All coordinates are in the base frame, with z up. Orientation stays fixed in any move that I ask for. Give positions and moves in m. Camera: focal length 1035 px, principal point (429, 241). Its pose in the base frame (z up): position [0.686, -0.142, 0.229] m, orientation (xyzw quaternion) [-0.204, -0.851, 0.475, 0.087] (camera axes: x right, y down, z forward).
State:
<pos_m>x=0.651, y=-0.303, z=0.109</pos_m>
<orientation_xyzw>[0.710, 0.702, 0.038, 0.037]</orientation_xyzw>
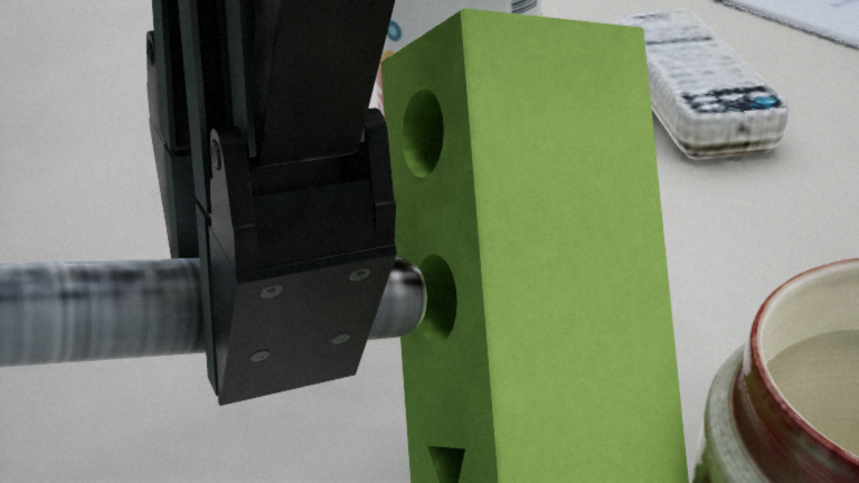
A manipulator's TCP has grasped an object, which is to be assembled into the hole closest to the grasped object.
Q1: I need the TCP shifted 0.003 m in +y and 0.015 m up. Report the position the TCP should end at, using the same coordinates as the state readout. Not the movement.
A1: x=0.651, y=-0.300, z=0.124
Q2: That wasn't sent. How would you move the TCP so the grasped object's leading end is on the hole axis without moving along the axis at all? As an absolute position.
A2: x=0.652, y=-0.305, z=0.107
